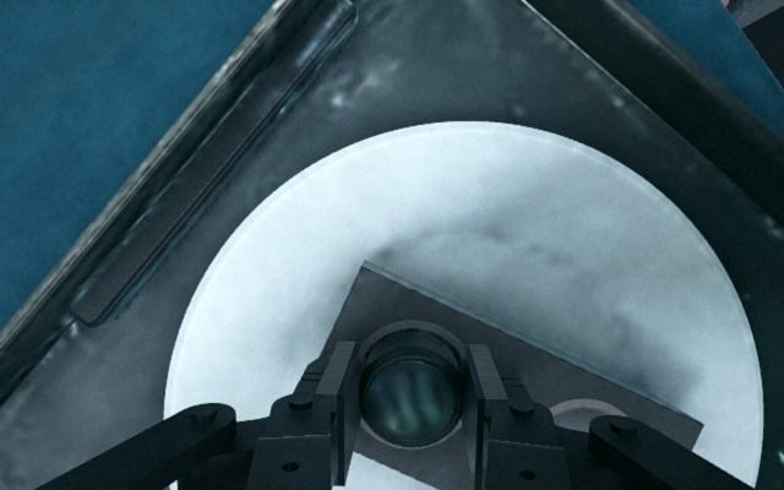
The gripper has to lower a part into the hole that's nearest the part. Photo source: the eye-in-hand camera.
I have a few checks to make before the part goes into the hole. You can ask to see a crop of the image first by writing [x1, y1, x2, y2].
[280, 240, 490, 450]
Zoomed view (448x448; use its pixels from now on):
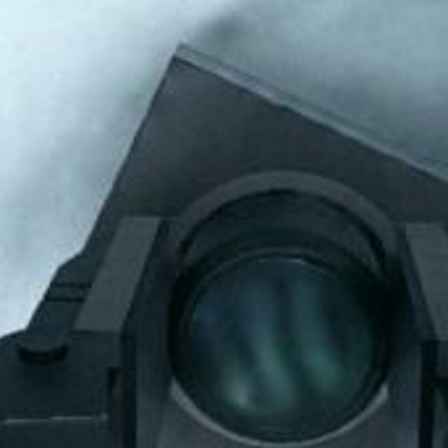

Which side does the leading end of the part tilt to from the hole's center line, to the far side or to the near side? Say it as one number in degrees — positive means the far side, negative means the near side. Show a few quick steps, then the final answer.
Leading end at [280, 293]
10 mm back along its center line: [279, 325]
If it were straight, that would be at [285, 314]
The difference has a component of 9.8 px to the far side
At about 7.6 px/mm, that's 9.8 / 7.6 = 1.3 mm
Its rear end leans asin(1.3 / 10) = 7° that way, so its leading end points to the near side
Answer: -7

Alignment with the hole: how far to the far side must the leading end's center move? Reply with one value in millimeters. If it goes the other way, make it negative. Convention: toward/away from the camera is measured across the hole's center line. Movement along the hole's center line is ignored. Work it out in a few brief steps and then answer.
Leading end at [280, 293], hole at [281, 309]
Gap along the axis ≈ 3.5 mm
Pushed straight in, it lands at [279, 287]
Its miss has a component of 22.3 px to the near side
Scale that way ≈ 6.99 px/mm
Offset = 22.3 / 6.99 = 3.2 mm
Answer: +3.2

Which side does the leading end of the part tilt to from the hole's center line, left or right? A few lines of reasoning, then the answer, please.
Leading end at [280, 293]
10 mm back along its center line: [279, 325]
If it were straight, that would be at [285, 314]
The difference has a component of 7.9 px left
At about 7.67 px/mm, that's 7.9 / 7.67 = 1.0 mm
Its rear end leans asin(1.0 / 10) = 6° that way, so its leading end points right
Answer: right

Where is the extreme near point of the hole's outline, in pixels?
[255, 191]

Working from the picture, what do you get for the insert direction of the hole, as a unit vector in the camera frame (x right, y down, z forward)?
[-0.02, -0.03, 1.00]

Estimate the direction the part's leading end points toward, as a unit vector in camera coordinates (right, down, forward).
[0.05, -0.17, 0.98]

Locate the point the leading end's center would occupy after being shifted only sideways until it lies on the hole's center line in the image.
[283, 316]
